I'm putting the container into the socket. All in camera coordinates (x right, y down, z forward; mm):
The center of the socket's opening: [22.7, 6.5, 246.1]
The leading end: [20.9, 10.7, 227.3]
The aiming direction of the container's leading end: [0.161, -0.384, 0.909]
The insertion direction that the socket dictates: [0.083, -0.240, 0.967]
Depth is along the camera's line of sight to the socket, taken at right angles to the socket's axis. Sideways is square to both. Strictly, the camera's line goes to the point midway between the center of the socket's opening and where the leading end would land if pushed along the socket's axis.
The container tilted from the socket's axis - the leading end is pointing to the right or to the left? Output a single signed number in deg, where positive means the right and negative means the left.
5
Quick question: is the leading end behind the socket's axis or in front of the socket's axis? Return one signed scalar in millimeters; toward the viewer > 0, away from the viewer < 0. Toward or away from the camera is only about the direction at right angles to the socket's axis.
0.4
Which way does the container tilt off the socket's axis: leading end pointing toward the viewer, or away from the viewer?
Toward
